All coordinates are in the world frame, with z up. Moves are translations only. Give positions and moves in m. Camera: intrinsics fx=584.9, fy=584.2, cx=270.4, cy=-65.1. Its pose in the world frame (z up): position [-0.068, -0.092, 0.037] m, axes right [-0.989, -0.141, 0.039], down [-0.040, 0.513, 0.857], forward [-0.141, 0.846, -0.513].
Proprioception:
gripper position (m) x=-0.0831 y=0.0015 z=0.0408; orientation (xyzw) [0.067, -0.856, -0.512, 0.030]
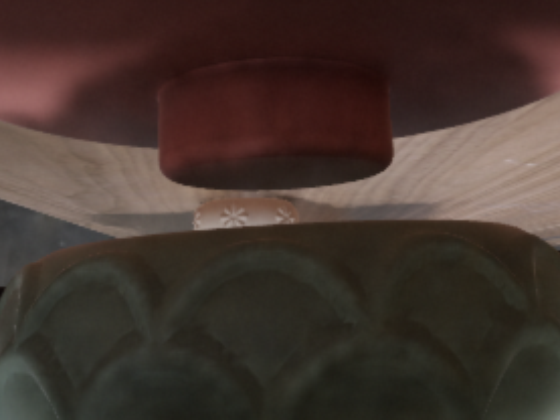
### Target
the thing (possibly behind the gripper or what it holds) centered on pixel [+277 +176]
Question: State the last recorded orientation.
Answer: [0.067, -0.856, -0.512, 0.030]
